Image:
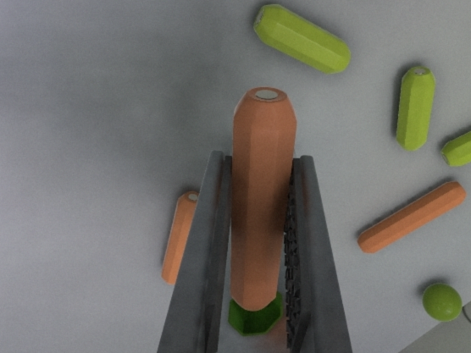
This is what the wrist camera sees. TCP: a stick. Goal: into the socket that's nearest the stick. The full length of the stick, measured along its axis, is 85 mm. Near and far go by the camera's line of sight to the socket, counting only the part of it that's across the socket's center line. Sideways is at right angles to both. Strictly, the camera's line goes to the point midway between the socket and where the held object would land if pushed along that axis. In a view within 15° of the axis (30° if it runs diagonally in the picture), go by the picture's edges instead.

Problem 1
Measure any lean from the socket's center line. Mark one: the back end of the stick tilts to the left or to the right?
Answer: right
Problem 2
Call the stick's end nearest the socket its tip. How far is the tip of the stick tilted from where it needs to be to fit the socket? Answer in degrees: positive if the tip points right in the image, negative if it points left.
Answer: -19.3°
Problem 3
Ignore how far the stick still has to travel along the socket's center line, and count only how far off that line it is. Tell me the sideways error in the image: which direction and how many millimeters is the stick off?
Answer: Right, 0.7 mm
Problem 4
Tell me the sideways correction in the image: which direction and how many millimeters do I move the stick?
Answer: Left, 0.7 mm
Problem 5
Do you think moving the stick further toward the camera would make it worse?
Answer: No
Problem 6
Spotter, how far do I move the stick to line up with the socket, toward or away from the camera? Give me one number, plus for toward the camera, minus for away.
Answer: +1.4 mm
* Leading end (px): (252, 299)
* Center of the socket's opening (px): (255, 308)
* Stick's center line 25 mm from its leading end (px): (255, 253)
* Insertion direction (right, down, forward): [0.25, 0.72, 0.65]
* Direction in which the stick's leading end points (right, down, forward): [-0.06, 0.82, 0.57]
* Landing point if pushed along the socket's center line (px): (255, 304)
